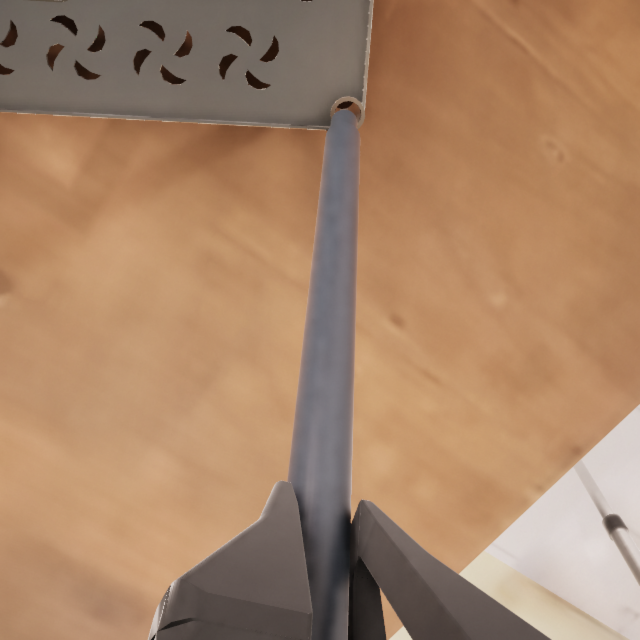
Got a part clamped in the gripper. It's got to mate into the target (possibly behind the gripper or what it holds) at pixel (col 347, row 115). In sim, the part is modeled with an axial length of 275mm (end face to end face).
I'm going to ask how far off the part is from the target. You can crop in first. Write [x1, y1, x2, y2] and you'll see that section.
[290, 90, 390, 190]
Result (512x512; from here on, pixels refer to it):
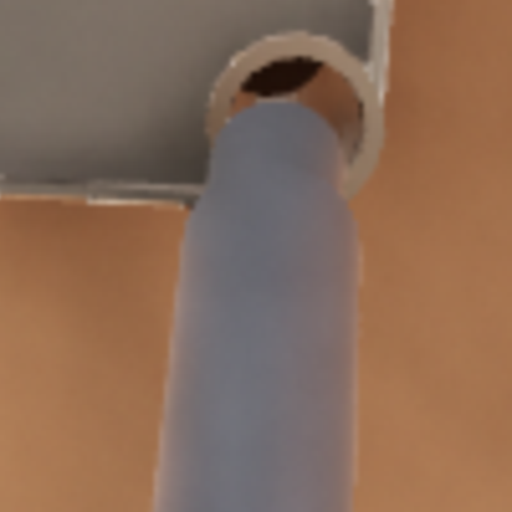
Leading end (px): (277, 166)
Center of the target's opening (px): (296, 128)
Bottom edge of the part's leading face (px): (276, 230)
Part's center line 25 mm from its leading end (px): (269, 283)
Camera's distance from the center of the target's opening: 37.4 cm
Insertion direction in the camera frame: [-0.01, -0.42, 0.91]
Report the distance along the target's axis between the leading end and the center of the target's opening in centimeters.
Unclear when looking along the axis: about 0.00 to 3.60 cm. A look from the side would help.
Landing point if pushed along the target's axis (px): (274, 154)
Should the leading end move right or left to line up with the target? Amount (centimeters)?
0.20 cm right
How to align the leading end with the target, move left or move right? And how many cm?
0.20 cm right
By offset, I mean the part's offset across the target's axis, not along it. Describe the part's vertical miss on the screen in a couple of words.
Too far down
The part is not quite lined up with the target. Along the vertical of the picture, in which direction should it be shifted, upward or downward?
Upward
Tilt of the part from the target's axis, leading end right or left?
Right
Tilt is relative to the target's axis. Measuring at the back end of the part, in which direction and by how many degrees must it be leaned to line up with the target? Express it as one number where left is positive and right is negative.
-4°
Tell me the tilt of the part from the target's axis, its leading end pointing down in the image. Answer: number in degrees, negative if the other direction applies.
-13
